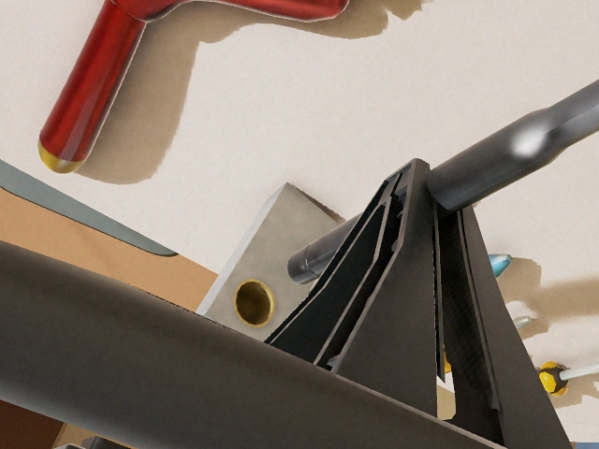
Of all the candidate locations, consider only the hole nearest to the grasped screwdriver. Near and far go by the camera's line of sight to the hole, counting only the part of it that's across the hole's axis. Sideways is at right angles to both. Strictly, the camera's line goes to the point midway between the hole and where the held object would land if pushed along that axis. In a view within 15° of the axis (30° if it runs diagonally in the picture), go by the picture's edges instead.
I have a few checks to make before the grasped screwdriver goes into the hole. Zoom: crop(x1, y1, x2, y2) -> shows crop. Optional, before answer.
crop(170, 180, 370, 380)
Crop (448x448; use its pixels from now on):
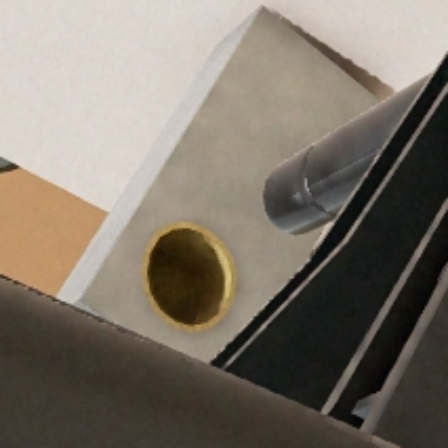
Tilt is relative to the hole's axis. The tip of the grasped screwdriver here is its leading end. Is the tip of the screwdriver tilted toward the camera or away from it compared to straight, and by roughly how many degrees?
Away from the camera, 9°
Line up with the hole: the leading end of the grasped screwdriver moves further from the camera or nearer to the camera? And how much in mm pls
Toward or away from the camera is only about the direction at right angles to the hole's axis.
Nearer, 2.7 mm
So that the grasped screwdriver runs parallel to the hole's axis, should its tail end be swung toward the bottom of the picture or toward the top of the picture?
Up
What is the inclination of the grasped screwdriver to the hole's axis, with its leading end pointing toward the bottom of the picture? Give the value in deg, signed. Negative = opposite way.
-3
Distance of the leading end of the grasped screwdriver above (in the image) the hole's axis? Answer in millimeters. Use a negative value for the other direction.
1.2
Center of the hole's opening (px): x=189, y=276
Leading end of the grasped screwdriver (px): x=292, y=199
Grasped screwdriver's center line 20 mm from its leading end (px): x=360, y=162
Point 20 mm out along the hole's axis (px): x=253, y=234
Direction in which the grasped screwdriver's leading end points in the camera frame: [-0.44, 0.30, 0.85]
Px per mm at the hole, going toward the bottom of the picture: 6.4
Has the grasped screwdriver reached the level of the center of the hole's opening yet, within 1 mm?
No
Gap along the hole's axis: 28.8 mm
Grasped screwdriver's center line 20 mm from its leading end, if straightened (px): x=371, y=146
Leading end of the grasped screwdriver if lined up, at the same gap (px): x=284, y=214
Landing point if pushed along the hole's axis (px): x=197, y=262
